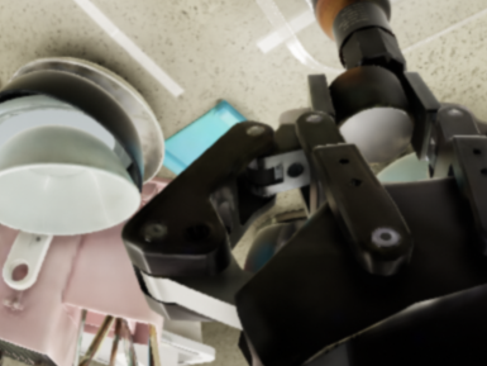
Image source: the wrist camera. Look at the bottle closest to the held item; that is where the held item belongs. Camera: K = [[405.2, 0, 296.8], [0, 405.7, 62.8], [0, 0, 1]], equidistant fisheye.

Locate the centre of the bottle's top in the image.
(378, 78)
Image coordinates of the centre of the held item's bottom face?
(363, 97)
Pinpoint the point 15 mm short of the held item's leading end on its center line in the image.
(369, 121)
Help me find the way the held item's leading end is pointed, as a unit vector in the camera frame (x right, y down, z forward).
[-0.04, -0.56, 0.83]
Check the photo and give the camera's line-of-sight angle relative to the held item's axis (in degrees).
41
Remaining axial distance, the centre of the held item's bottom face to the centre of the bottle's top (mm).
9.4 mm
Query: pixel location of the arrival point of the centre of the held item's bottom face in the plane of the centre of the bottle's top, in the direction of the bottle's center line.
(359, 84)
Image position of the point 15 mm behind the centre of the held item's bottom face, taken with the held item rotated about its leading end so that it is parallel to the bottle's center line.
(369, 120)
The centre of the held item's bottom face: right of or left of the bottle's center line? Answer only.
Left
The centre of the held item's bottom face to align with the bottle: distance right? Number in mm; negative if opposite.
+8.8
